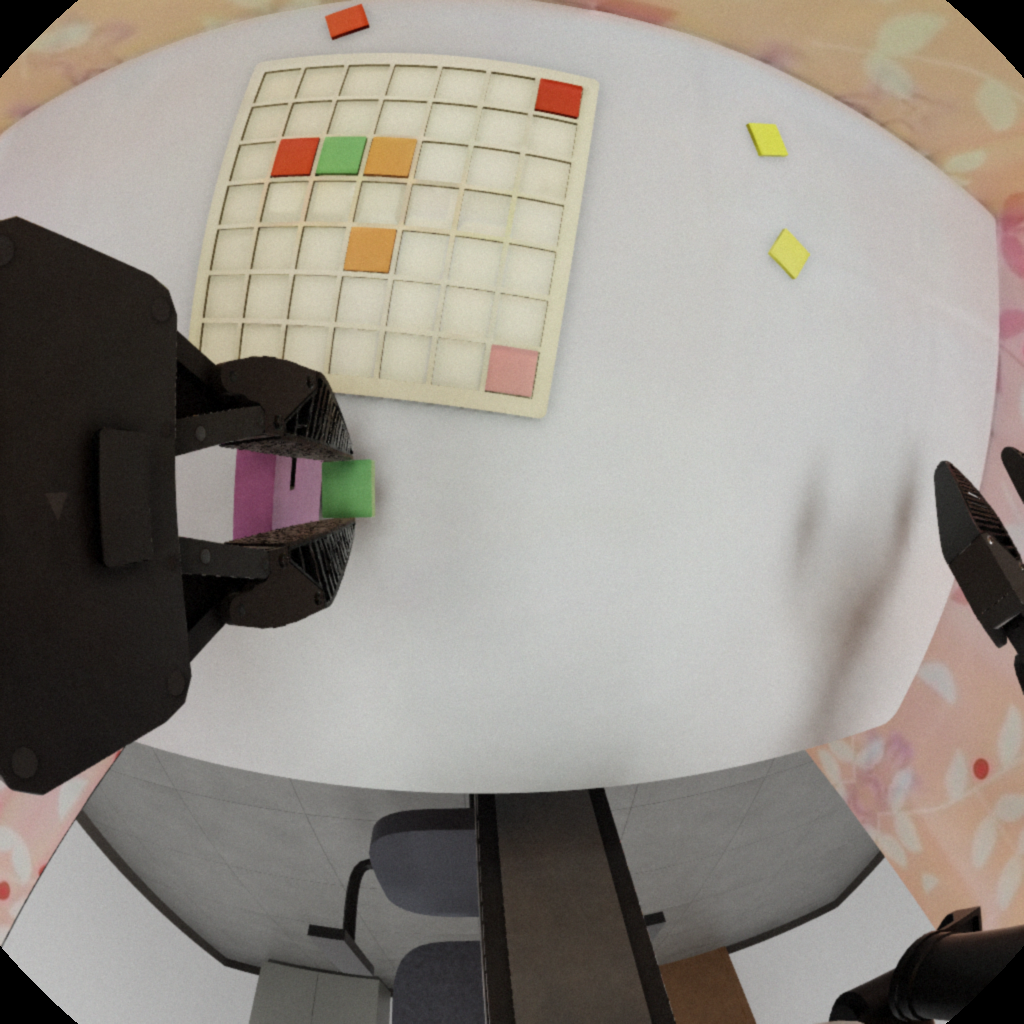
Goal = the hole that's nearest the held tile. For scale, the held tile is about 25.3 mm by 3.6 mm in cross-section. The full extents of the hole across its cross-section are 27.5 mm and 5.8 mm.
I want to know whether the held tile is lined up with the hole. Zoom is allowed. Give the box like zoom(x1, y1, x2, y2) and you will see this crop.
zoom(240, 380, 430, 570)
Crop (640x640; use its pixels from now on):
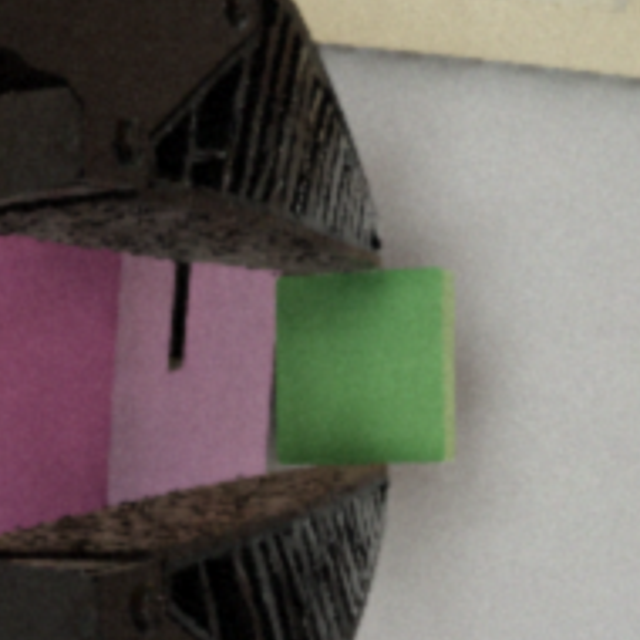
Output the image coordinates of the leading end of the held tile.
(282, 370)
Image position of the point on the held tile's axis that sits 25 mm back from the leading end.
(446, 364)
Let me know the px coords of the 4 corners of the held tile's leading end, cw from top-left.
(275, 276), (288, 278), (290, 463), (277, 464)
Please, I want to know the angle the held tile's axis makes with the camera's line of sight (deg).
60°
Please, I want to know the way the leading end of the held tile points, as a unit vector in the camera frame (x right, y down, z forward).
[-0.99, 0.02, 0.12]
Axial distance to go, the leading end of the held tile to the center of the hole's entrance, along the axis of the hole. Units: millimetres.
17 mm
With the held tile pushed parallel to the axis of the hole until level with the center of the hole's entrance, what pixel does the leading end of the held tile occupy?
(166, 355)
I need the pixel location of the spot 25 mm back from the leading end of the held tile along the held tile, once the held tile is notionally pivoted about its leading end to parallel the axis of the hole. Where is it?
(458, 393)
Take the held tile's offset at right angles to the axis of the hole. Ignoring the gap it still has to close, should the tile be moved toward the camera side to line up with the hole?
No
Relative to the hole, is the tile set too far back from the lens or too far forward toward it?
Too far forward toward the lens, 2 mm.
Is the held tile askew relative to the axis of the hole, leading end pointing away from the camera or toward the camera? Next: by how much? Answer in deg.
away, 14°
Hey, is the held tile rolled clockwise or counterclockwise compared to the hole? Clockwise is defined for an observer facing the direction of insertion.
clockwise
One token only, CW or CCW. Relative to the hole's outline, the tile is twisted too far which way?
CW
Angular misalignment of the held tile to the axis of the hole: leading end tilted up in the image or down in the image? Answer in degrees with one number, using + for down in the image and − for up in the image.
9
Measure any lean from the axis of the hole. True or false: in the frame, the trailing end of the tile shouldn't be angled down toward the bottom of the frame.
False
